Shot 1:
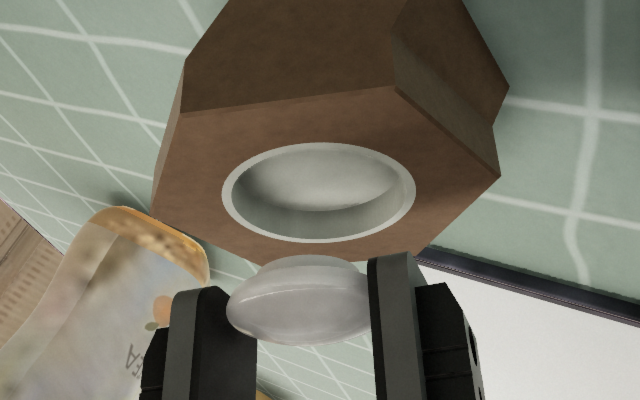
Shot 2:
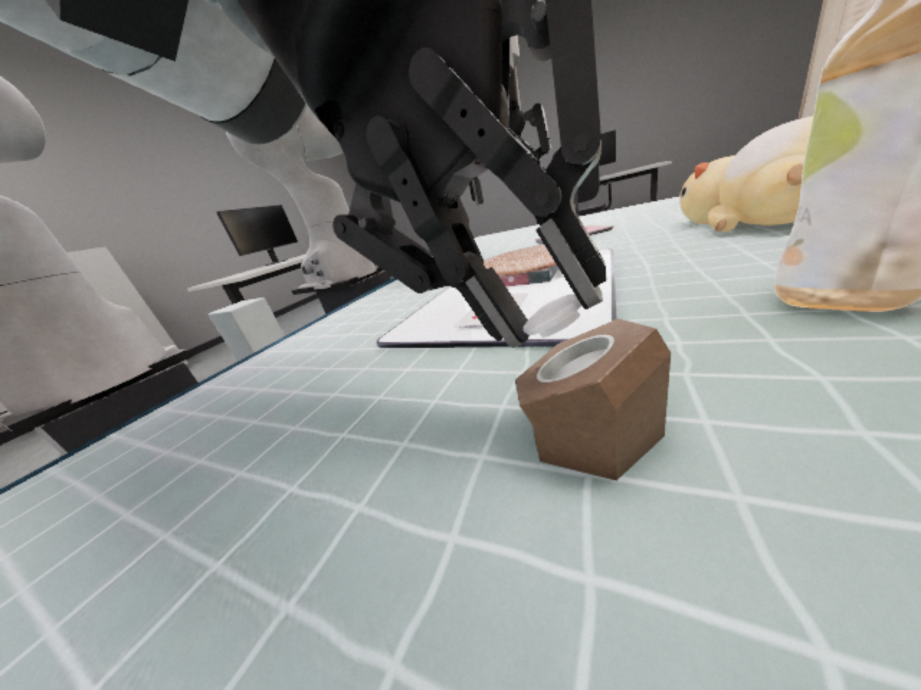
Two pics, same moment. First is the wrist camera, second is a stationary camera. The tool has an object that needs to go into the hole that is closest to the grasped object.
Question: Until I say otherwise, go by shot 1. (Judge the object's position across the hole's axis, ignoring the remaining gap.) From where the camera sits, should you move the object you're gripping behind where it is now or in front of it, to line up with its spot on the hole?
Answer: In front

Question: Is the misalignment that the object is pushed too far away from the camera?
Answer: Yes

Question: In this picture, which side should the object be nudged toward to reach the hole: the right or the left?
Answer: It should be nudged toward the right.

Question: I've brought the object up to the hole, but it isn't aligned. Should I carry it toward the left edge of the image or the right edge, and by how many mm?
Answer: The right edge, 2 mm

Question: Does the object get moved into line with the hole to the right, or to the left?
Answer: right
